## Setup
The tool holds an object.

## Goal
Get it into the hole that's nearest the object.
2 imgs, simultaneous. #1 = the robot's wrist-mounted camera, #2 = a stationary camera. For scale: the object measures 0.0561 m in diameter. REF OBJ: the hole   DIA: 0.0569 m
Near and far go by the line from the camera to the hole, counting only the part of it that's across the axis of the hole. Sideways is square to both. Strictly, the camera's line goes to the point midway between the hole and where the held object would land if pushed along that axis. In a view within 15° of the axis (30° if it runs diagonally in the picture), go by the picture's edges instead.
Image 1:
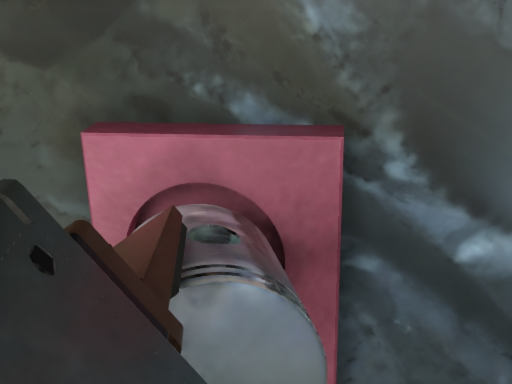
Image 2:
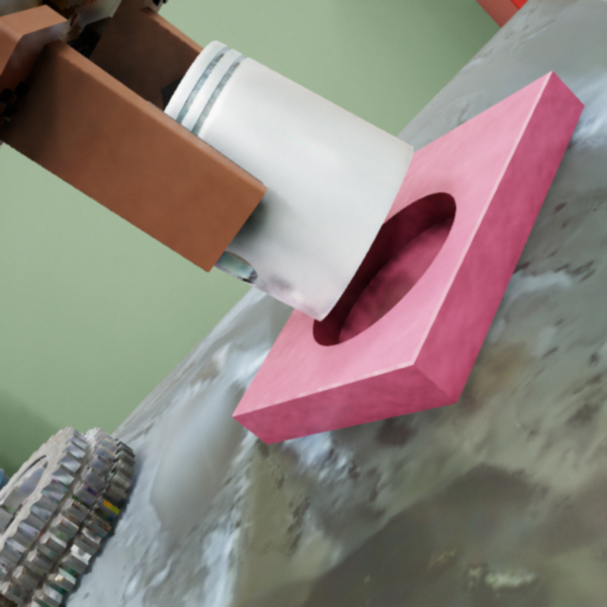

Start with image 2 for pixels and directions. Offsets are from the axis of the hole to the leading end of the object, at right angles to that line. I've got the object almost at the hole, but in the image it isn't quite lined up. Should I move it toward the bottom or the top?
bottom
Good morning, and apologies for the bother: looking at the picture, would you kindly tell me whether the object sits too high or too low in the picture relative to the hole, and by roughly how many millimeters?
Too high, by 3.8 mm
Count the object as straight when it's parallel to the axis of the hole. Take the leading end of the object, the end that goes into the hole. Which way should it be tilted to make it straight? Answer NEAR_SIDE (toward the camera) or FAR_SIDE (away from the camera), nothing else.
FAR_SIDE
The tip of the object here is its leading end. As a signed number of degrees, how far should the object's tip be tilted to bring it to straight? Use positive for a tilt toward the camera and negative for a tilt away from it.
-11°
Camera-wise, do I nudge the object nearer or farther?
nearer
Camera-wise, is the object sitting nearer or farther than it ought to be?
farther
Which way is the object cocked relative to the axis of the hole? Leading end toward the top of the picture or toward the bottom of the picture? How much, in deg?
up, 14°
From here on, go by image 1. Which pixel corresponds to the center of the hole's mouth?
[203, 259]
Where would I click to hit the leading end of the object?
[196, 283]
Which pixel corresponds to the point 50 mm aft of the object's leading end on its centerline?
[211, 362]
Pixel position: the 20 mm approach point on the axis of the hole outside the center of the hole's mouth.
[190, 287]
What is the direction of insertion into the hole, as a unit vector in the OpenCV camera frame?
[0.13, -0.35, 0.93]
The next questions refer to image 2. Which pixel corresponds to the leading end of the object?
[364, 234]
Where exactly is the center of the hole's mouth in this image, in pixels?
[381, 267]
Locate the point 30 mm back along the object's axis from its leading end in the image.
[271, 184]
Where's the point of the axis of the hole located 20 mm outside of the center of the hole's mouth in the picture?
[331, 222]
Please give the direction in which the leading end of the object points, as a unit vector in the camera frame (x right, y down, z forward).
[0.88, 0.46, 0.08]
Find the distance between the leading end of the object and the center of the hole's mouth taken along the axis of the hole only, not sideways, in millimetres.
9.8 mm
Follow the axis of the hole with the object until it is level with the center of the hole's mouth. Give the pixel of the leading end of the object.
[388, 256]
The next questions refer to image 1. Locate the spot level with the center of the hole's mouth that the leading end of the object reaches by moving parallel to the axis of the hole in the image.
[202, 270]
